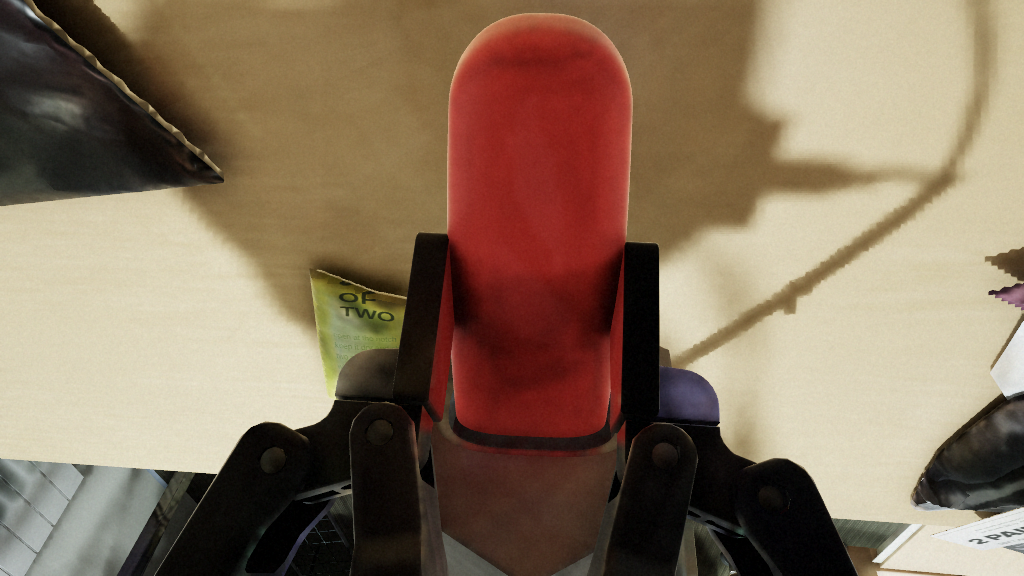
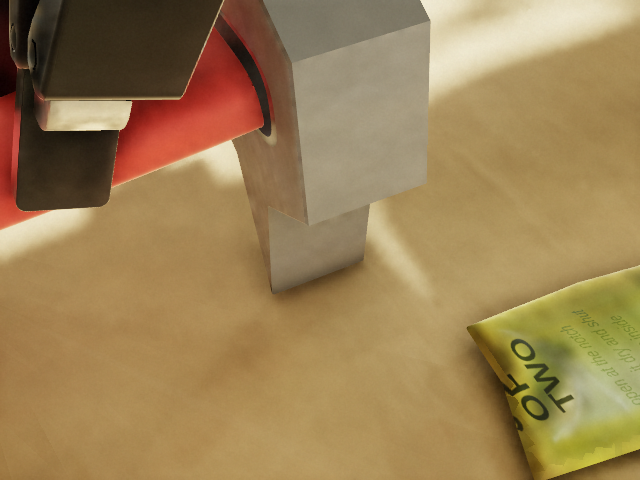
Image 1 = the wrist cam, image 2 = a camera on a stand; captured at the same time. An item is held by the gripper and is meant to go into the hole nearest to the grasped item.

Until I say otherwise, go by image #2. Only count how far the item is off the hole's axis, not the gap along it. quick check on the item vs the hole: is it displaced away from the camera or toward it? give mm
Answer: toward the camera, 1 mm
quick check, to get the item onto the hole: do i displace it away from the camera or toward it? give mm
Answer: away from the camera, 1 mm
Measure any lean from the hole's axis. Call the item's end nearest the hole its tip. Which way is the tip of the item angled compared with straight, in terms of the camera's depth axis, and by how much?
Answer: Toward the camera, 2°
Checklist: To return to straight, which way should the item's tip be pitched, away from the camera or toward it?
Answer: The tip should be pitched 2° away from the camera.
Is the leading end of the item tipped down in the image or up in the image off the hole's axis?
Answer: Up
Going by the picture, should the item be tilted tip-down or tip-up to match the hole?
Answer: tip-down
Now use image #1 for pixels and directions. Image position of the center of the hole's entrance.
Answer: (532, 409)
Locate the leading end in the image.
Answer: (531, 408)
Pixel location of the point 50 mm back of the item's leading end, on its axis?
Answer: (534, 271)
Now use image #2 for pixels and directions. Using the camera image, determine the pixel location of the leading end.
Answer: (233, 69)
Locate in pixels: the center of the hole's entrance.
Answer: (236, 68)
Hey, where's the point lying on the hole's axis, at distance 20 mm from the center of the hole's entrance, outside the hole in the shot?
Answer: (165, 89)
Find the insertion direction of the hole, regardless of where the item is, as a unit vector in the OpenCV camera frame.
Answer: [0.91, -0.33, 0.26]
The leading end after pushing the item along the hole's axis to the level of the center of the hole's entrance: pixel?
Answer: (236, 68)
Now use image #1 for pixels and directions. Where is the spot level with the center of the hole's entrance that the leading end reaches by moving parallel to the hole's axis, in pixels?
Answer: (530, 410)
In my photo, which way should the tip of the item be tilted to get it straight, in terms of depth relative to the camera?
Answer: Away from the camera
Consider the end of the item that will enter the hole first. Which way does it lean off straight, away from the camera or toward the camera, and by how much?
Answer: Toward the camera, 6°
